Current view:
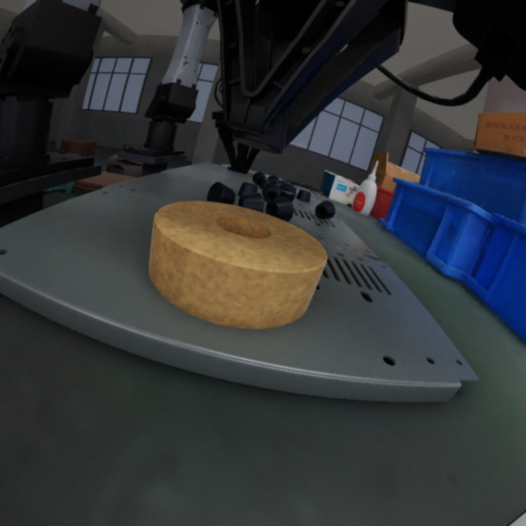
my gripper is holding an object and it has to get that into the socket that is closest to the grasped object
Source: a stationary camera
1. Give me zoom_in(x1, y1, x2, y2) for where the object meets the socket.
zoom_in(190, 110, 350, 270)
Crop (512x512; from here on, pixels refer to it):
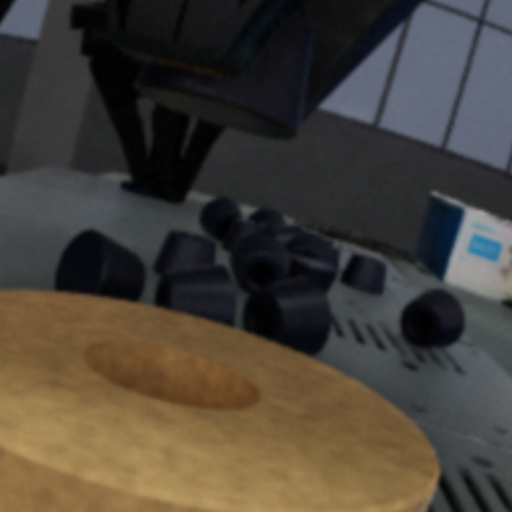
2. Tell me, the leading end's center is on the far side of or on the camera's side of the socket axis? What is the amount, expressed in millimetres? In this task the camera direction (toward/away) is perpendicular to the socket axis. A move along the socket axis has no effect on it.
Far side, 6 mm
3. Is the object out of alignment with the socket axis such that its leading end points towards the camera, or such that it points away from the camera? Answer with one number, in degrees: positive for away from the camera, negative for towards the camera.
-7
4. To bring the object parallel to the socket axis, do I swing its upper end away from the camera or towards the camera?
Towards
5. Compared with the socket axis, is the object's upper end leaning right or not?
Yes
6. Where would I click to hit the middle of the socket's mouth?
(172, 373)
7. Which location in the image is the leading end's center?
(214, 114)
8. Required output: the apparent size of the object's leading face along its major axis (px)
171 px
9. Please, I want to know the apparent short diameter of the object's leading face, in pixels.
22 px
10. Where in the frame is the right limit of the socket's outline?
(260, 395)
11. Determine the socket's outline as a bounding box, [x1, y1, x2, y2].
[82, 341, 260, 410]
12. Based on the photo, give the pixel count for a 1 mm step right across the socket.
9.4
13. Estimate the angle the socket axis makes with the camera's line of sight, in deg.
73°
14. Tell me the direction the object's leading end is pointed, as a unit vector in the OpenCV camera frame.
[-0.31, 0.91, 0.28]
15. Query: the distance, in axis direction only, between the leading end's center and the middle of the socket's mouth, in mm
28 mm
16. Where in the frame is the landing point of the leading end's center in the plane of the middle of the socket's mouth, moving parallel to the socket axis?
(151, 351)
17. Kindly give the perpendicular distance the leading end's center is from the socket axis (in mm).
7 mm
